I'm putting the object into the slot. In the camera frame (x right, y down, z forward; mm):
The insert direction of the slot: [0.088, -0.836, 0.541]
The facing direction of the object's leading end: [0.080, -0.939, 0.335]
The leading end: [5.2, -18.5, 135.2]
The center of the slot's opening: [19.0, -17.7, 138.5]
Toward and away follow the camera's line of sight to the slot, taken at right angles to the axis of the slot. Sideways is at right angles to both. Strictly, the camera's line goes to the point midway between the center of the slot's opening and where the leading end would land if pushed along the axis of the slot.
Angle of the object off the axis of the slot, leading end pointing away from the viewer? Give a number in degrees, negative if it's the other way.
-13

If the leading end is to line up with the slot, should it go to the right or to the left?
Right

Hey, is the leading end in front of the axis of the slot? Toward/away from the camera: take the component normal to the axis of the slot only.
Yes
